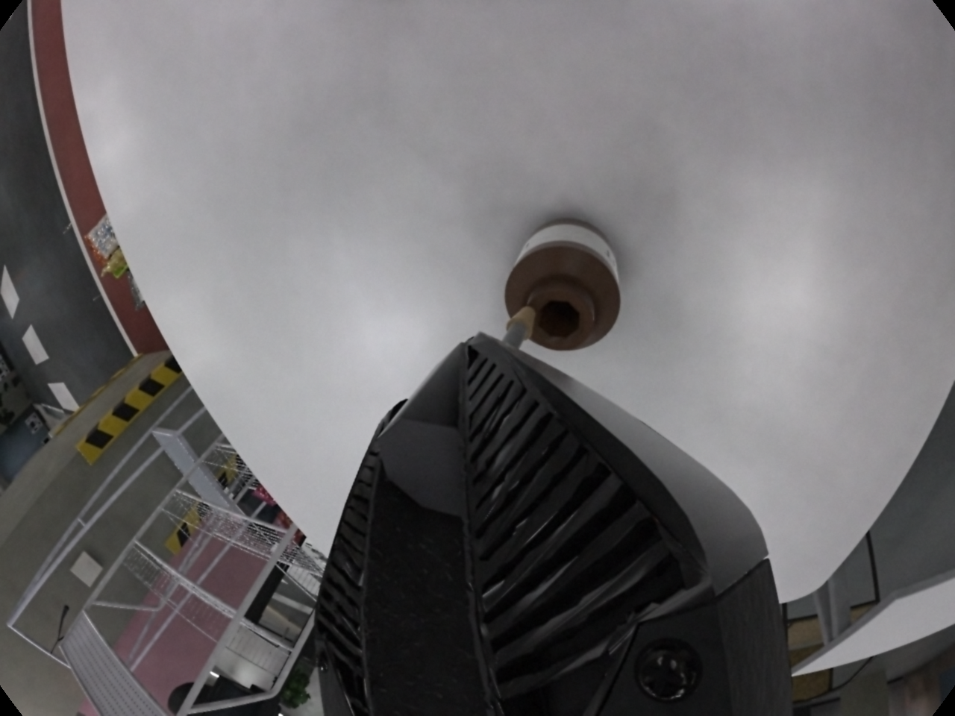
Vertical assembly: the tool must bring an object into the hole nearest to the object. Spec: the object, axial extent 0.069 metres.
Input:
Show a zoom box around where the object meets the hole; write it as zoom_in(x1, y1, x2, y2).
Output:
zoom_in(450, 220, 620, 390)
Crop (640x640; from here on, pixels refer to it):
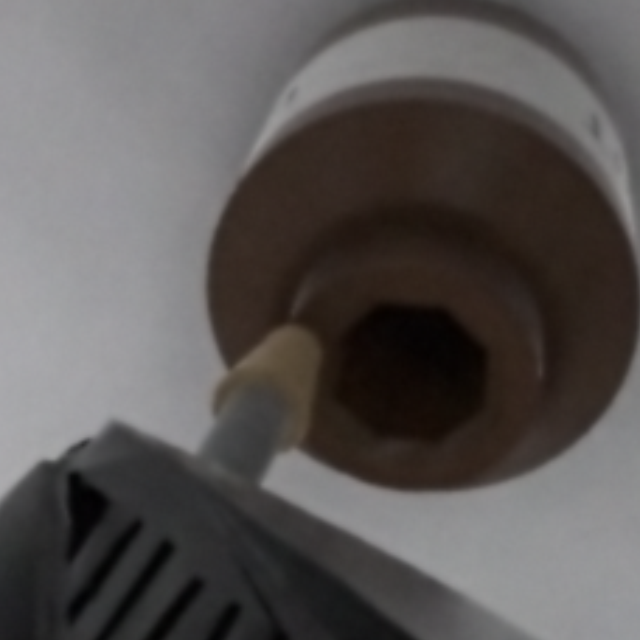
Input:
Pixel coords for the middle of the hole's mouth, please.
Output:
x=407, y=382
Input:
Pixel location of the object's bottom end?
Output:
x=298, y=343
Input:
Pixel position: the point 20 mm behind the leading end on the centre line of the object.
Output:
x=236, y=453
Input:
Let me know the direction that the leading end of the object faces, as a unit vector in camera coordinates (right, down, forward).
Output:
[0.33, -0.48, 0.81]
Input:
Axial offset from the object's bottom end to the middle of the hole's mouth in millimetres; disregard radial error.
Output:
1.5 mm
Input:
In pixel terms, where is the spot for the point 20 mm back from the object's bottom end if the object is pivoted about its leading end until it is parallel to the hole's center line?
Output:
x=254, y=476
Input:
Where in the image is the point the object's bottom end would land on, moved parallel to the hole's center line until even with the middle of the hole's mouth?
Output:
x=300, y=335
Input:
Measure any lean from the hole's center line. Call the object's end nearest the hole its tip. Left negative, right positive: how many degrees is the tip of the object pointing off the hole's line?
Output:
4°
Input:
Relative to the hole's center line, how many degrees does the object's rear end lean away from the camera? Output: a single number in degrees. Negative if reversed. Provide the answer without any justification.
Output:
-4
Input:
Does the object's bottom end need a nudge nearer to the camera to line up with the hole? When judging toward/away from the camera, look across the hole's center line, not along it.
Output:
no
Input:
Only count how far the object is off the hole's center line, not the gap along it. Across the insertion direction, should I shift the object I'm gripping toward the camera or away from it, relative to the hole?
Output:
I should shift it away from the camera.
